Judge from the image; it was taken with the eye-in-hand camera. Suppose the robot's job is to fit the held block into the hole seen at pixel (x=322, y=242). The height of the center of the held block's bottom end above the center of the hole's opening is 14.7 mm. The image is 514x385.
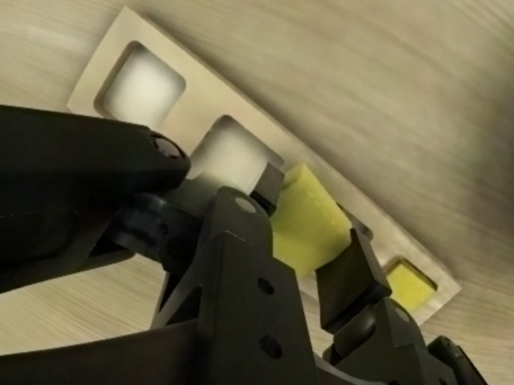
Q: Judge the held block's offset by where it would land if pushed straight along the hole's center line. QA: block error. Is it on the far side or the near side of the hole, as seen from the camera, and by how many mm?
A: Near side, 22 mm

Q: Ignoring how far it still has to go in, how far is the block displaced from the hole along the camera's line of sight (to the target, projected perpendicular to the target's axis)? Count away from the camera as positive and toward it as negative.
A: -22 mm

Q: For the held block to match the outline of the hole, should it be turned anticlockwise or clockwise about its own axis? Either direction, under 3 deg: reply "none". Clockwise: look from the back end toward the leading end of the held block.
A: anticlockwise

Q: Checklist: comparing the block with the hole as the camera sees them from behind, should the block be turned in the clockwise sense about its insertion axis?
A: No

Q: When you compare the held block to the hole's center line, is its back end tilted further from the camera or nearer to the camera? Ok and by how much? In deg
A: 2 deg further

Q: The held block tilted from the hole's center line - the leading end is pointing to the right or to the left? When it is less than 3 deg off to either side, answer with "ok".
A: right

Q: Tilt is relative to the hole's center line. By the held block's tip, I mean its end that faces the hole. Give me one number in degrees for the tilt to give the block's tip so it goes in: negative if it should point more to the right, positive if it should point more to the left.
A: +6°

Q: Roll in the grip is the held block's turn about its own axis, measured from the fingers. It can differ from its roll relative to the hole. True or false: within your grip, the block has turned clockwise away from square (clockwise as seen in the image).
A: True

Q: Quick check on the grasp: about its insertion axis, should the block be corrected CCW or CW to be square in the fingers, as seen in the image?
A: CCW

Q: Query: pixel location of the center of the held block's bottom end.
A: [295, 214]

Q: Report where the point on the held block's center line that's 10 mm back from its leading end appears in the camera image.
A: [293, 227]

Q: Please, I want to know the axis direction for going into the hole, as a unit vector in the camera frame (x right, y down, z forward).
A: [-0.04, -0.31, 0.95]

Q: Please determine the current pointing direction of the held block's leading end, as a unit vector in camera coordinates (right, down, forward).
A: [0.05, -0.36, 0.93]

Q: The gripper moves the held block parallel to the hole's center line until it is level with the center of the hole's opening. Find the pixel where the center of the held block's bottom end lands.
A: [295, 200]

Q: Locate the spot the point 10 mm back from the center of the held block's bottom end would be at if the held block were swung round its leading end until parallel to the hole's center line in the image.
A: [296, 226]
